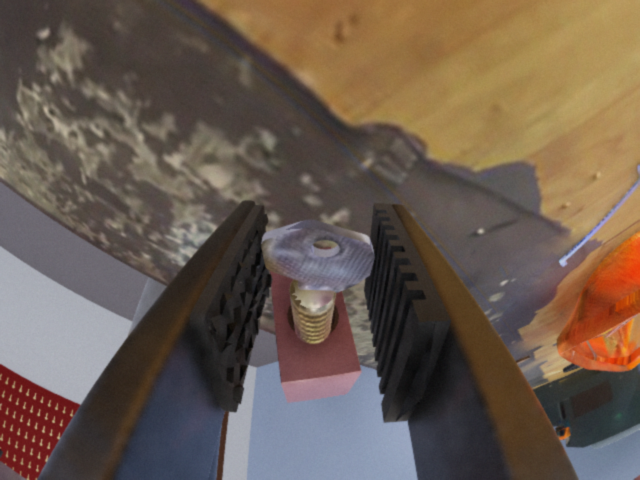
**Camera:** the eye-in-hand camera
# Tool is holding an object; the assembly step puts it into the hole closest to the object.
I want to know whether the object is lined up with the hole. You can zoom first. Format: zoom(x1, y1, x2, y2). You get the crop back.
zoom(210, 250, 370, 410)
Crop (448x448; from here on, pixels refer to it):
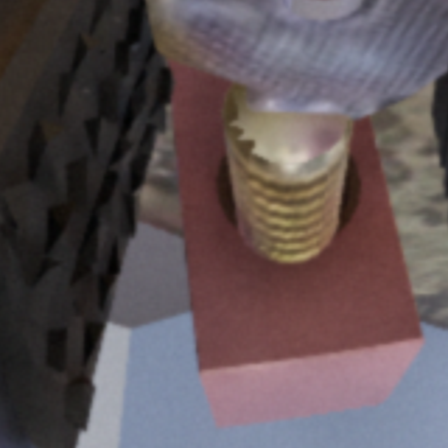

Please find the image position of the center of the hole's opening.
[288, 182]

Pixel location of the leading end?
[287, 219]

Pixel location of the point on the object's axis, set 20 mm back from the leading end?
[287, 149]

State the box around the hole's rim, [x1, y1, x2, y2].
[226, 128, 350, 240]

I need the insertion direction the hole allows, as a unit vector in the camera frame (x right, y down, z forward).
[-0.05, 0.66, 0.75]

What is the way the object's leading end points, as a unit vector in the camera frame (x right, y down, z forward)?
[-0.02, 0.61, 0.79]

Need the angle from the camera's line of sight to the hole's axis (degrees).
26.5

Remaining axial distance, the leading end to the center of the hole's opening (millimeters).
2.7 mm

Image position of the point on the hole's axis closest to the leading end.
[289, 173]

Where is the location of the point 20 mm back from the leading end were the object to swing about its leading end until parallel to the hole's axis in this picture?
[292, 139]

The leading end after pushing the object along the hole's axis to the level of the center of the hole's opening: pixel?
[286, 227]

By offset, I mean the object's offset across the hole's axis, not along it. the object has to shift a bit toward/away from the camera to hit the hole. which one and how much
away, 6.4 mm

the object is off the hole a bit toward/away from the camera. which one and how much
toward, 6.4 mm

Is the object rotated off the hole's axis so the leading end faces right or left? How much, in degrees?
1.1° right

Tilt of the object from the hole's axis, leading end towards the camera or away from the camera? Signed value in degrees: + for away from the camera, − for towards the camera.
3.4

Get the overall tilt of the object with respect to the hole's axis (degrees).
3.6
